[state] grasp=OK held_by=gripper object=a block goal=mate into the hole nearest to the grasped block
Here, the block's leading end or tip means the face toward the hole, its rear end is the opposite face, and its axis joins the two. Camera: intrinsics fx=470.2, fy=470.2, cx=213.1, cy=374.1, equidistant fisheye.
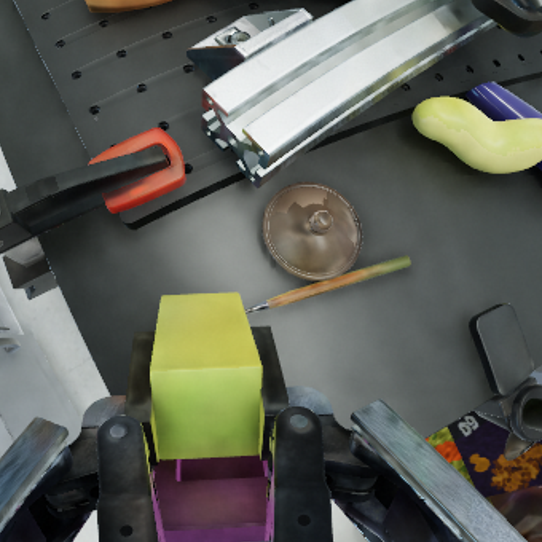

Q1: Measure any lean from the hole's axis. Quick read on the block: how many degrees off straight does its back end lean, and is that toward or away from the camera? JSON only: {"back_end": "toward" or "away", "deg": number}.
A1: {"back_end": "away", "deg": 6.2}
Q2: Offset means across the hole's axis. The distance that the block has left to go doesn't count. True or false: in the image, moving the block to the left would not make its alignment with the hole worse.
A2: False
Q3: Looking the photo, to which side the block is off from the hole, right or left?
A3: Left
